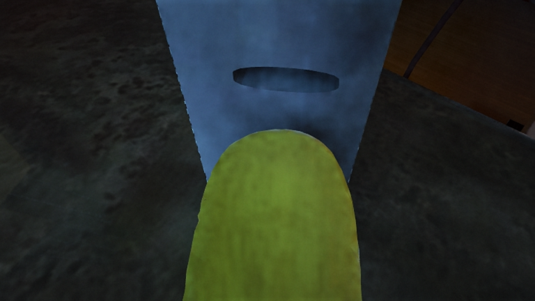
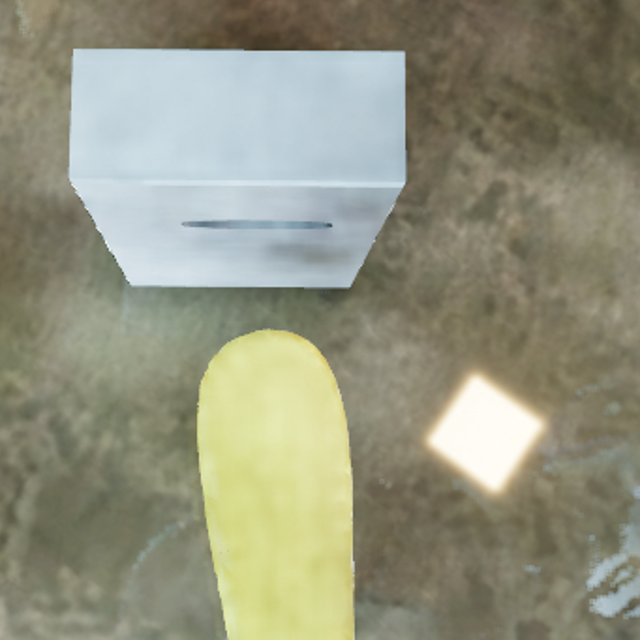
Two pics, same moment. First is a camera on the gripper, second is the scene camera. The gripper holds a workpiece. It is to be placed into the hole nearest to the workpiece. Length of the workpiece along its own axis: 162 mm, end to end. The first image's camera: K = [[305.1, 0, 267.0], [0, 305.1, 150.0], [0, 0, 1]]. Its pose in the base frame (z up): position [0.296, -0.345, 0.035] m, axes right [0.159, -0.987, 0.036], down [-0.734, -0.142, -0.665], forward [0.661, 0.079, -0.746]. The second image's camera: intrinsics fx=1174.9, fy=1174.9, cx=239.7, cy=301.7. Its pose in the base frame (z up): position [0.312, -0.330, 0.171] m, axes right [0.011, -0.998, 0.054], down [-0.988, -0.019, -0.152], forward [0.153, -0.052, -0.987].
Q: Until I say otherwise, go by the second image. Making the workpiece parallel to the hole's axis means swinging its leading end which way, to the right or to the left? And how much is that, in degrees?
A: 7.6° right
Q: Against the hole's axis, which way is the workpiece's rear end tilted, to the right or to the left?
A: Right
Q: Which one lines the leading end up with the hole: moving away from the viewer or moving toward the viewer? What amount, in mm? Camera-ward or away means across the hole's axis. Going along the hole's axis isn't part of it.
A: 0.1 mm away
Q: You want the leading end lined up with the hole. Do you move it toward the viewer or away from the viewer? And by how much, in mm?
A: 0.1 mm away
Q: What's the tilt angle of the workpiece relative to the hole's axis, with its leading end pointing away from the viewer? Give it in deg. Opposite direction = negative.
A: -1.3
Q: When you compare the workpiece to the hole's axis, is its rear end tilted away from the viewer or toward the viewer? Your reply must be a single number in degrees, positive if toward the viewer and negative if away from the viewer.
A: -1.3
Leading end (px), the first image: (277, 131)
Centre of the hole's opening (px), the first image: (285, 80)
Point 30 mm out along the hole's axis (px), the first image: (260, 195)
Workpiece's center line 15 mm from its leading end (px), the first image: (277, 204)
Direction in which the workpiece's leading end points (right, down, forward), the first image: [0.03, -0.76, 0.65]
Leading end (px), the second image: (260, 330)
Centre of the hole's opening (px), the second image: (257, 224)
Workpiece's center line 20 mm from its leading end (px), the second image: (277, 463)
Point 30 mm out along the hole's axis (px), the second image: (255, 422)
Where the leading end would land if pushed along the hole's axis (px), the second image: (261, 224)
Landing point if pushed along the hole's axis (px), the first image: (288, 79)
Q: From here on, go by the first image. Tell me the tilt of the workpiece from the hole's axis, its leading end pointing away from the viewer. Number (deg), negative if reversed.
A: -0.2
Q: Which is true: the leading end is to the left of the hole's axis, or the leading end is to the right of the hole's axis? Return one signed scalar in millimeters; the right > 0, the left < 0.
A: +0.7
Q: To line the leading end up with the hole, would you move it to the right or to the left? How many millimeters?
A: 0.7 mm left
